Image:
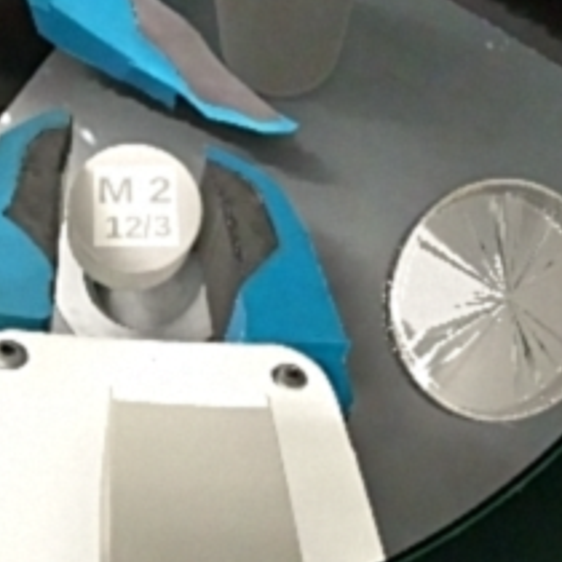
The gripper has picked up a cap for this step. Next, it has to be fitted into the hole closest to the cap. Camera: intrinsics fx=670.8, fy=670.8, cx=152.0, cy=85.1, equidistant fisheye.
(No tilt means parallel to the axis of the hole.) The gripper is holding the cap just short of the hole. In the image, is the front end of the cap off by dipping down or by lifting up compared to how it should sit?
down
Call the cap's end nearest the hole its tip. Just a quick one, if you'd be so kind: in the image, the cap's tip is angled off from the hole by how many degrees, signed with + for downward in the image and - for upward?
+5.1°
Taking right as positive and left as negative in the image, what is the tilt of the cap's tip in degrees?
-13.6°
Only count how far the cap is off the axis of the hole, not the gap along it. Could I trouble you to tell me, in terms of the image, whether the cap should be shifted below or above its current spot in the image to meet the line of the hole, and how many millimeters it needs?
Below, 11.1 mm
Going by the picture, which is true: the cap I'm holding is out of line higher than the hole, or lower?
higher
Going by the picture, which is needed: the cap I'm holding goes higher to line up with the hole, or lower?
lower
